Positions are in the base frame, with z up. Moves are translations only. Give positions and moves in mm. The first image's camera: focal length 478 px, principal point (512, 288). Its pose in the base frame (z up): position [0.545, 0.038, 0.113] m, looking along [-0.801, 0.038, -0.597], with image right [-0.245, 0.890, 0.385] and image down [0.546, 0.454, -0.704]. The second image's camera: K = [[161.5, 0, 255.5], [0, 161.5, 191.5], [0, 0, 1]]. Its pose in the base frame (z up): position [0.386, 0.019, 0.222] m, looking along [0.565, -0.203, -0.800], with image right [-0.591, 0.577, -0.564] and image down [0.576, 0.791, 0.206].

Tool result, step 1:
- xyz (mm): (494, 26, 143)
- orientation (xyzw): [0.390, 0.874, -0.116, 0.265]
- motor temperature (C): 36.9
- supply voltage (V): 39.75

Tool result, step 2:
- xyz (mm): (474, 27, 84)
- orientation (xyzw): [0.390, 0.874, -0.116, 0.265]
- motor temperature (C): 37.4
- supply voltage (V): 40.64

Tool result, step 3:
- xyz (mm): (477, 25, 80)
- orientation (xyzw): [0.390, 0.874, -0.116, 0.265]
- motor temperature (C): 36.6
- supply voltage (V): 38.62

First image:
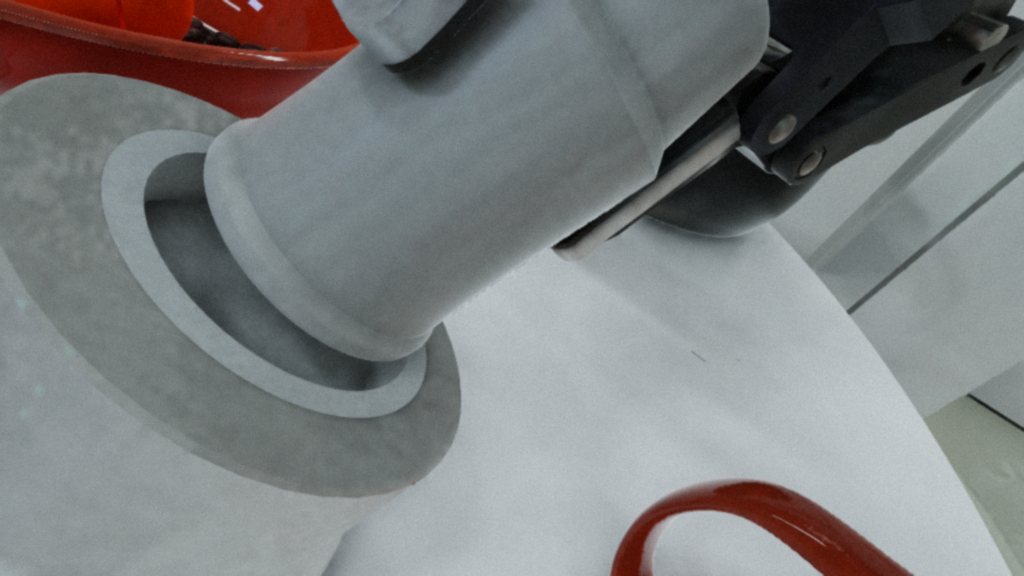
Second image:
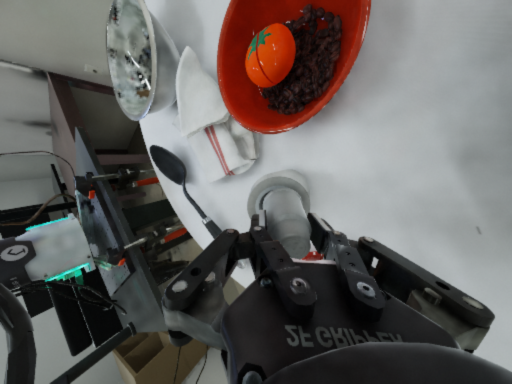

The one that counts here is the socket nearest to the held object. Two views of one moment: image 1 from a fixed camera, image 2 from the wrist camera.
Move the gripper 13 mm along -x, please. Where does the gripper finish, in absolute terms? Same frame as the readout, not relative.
(464, 25, 80)
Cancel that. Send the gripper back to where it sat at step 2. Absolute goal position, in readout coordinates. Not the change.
(474, 27, 84)
